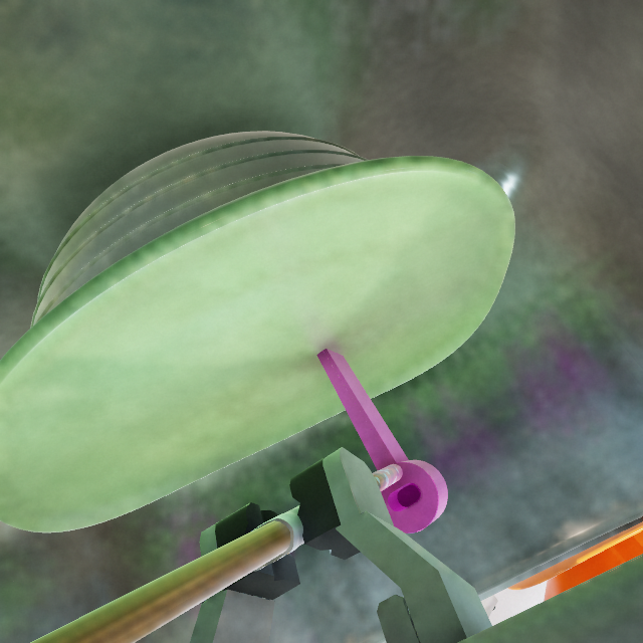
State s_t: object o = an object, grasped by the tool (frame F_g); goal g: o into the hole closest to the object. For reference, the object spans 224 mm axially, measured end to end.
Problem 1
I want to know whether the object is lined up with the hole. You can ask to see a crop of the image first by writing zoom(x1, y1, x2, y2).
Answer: zoom(330, 400, 460, 530)
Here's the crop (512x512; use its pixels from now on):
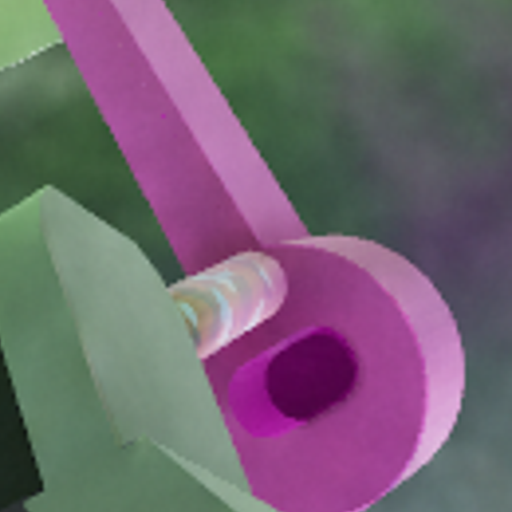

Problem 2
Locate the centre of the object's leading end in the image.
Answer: (229, 300)

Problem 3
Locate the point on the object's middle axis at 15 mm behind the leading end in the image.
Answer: (196, 318)

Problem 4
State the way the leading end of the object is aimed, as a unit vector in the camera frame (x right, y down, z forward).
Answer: [0.34, 0.15, 0.93]

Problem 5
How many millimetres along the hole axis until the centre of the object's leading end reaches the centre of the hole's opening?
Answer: Can't tell exactly from nearly end-on: probably 0 to 12 mm. A side view would settle it.

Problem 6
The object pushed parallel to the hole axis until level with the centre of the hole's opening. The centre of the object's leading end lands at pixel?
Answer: (232, 299)

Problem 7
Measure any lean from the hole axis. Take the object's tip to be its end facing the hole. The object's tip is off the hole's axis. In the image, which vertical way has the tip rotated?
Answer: Up

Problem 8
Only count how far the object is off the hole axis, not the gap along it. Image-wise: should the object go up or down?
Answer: Down

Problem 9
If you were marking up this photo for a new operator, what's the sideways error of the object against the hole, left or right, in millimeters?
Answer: Left, 6.2 mm

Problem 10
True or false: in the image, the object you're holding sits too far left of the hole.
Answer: True
